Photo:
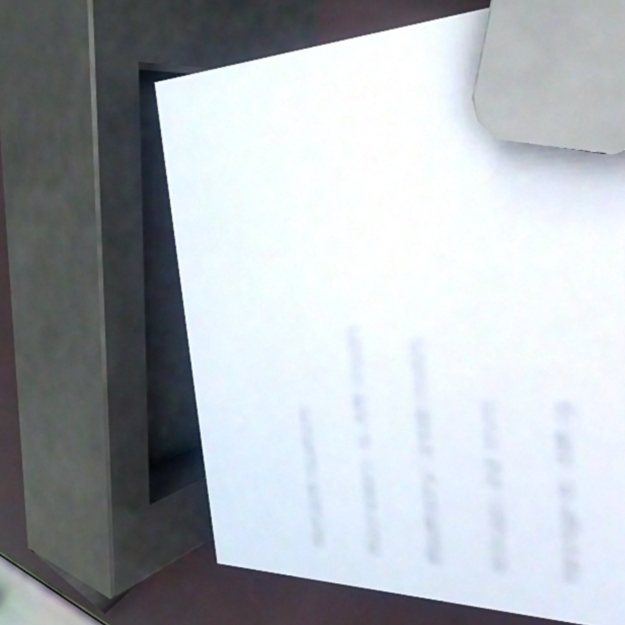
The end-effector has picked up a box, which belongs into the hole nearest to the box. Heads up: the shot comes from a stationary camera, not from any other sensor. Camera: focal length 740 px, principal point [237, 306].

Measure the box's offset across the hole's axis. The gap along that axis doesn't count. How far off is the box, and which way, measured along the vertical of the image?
4.7 mm toward the bottom
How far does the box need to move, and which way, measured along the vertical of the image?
4.7 mm toward the top
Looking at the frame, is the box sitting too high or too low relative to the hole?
Too low
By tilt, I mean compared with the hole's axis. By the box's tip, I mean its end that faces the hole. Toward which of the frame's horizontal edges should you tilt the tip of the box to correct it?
Toward the top edge
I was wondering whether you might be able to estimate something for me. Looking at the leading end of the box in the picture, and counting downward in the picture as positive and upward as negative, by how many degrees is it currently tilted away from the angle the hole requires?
+11.6°
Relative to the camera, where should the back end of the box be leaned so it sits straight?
Toward the camera
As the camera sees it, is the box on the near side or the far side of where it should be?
the near side
